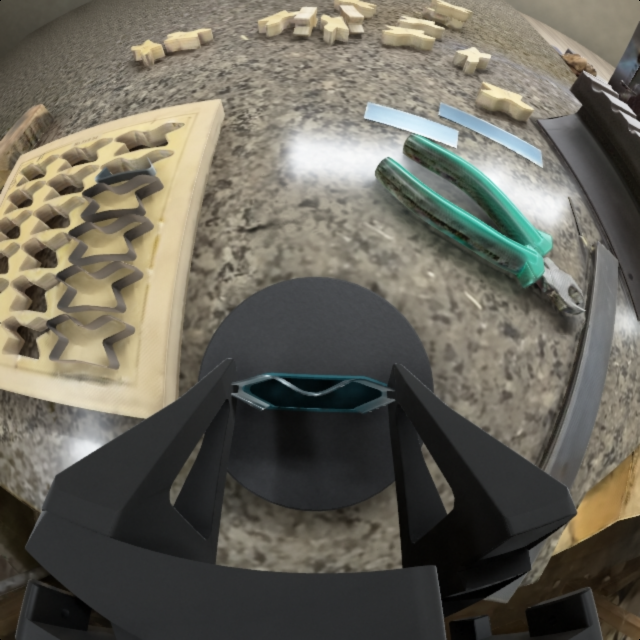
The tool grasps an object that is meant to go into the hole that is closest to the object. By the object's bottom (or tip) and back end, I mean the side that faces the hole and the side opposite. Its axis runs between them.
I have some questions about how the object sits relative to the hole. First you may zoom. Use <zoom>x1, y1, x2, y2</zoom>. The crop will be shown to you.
<zoom>190, 250, 440, 500</zoom>
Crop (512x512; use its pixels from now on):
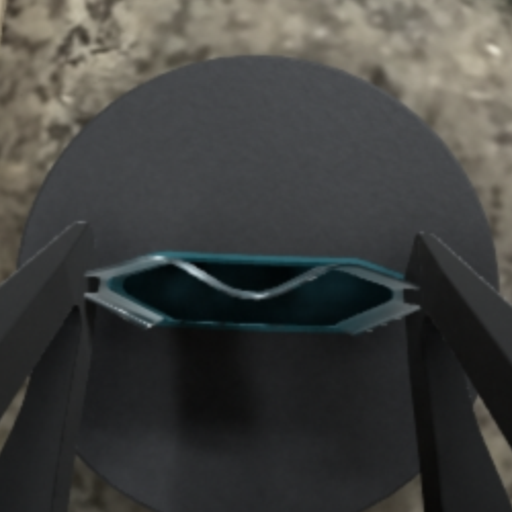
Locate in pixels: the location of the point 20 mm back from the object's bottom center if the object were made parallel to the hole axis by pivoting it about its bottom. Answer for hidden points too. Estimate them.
[250, 291]
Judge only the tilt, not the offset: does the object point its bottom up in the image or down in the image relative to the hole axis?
up
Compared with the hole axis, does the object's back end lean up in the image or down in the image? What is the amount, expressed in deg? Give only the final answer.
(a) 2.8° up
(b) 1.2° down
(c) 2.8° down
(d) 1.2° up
c
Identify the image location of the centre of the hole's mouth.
[258, 293]
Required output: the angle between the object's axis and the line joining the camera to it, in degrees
1.7°
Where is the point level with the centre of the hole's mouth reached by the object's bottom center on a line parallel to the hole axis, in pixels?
[250, 294]
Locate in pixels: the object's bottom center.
[250, 294]
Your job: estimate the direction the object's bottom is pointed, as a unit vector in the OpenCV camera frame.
[-0.03, 0.21, 0.98]
